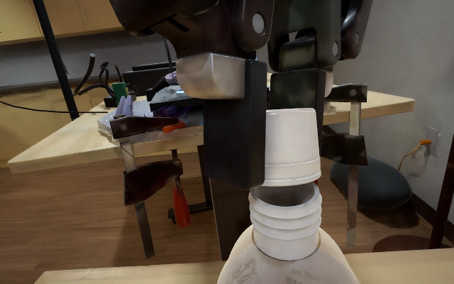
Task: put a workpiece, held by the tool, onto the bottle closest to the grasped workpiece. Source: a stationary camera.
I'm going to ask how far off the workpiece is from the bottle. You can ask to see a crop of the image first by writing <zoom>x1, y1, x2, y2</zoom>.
<zoom>210, 90, 370, 250</zoom>
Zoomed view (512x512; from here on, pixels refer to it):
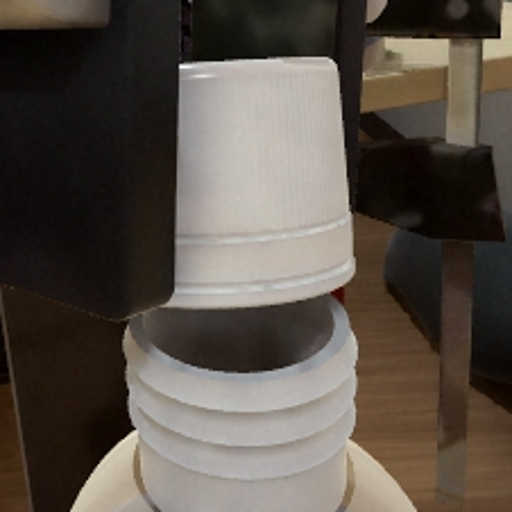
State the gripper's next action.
Swing the workpiece's top 14° toward the viewer, pivoting on its leading end. Shift the workpiece 3.3 mm to the right. Then guide it straight on.
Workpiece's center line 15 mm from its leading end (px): (200, 139)
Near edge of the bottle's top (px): (240, 383)
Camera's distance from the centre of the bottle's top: 9.7 cm
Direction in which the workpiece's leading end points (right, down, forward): [0.05, 0.99, 0.11]
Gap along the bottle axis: 6.1 mm
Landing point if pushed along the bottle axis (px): (207, 315)
